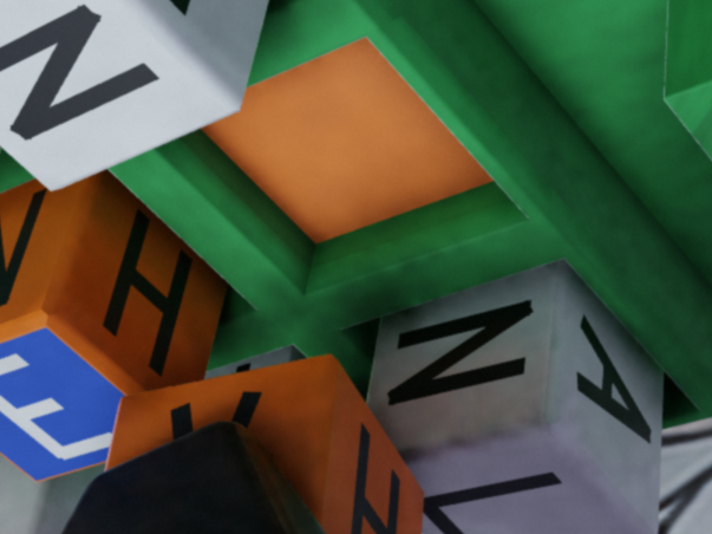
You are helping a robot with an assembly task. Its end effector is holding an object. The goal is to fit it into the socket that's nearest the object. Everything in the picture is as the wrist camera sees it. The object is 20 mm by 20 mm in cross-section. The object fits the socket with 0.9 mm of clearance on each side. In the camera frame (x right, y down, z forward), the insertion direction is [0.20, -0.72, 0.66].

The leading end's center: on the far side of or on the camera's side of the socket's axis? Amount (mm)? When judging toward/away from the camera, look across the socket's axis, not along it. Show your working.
Leading end at (273, 440), socket at (332, 177)
Gap along the axis ≈ 17.7 mm
Pushed straight in, it lands at (307, 277)
Its miss has a component of 103.0 px away from the camera
Scale that way ≈ 7.29 px/mm
Offset = 103.0 / 7.29 = 14.1 mm
Final answer: far side, 14.1 mm
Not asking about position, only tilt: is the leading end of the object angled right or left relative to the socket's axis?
left
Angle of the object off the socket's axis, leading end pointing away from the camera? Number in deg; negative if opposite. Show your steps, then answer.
If it were straight, the object would be seen about 57° from end-on
It's seen about 54° from end-on
Its back end leans 57 - 54 = 3° towards the camera, so its leading end points away from the camera
Final answer: +3
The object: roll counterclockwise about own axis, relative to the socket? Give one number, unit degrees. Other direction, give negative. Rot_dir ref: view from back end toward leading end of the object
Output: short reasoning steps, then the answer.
Across its leading end, its midline runs from (169, 459) to (383, 419)
Matched to the socket, that would run from (182, 473) to (371, 404)
So it's rolled about 12° clockwise
Final answer: -12
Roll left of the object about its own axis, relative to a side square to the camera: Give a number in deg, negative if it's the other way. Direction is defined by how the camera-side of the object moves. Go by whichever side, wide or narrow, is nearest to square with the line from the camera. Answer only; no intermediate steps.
+30
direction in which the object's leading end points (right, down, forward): [0.14, -0.69, 0.71]
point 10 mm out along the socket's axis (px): (313, 268)
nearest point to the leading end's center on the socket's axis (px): (298, 343)
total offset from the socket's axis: 14.1 mm
